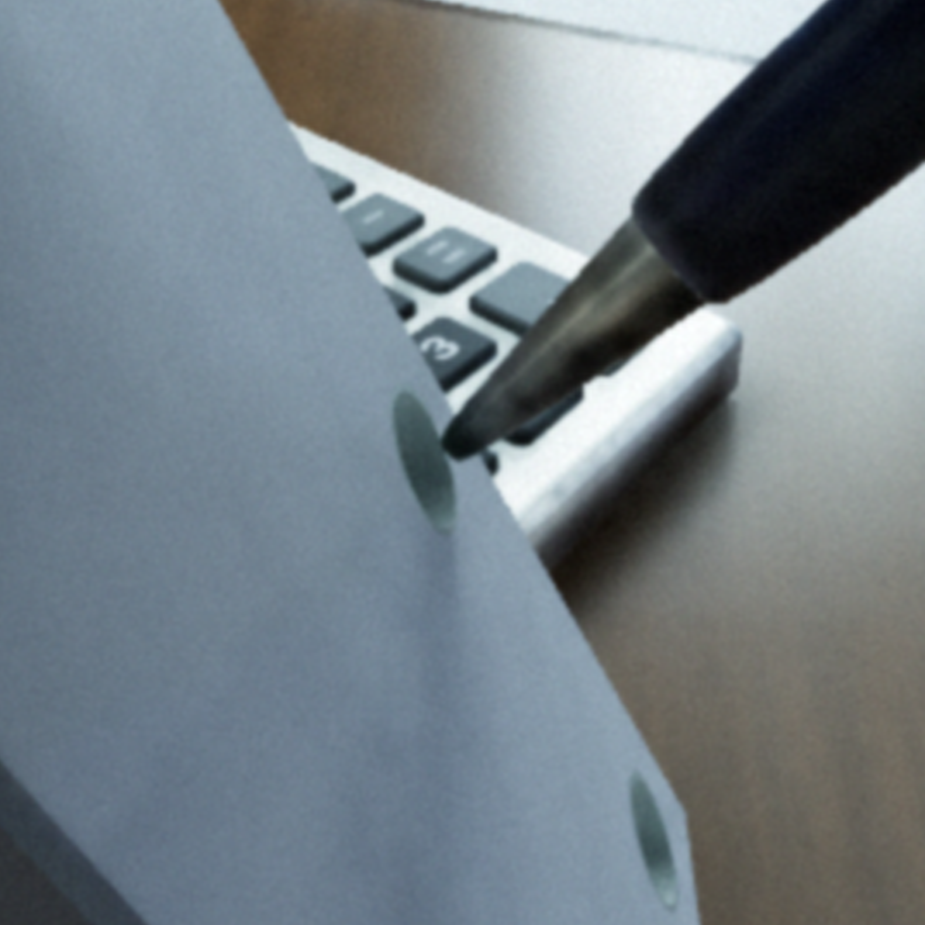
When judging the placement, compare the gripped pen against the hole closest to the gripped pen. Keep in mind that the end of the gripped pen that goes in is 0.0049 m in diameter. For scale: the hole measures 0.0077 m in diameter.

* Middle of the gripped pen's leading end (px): [446, 452]
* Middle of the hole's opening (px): [425, 458]
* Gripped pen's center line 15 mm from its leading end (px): [645, 279]
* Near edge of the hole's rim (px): [403, 466]
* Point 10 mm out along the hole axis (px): [594, 394]
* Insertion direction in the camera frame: [-0.93, 0.36, 0.09]
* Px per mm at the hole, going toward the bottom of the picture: 18.5
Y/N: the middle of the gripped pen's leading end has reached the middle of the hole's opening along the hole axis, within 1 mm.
Yes
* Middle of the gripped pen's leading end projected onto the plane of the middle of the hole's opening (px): [440, 455]
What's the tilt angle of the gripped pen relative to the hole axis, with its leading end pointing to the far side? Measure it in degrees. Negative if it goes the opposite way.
2
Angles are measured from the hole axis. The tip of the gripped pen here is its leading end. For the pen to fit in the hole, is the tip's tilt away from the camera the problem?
Yes
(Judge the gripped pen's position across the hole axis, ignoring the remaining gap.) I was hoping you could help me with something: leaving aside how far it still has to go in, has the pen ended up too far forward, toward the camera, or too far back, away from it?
back
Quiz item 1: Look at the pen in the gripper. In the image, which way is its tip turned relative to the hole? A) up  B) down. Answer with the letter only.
B
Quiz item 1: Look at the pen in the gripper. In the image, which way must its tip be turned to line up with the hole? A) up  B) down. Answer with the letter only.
A
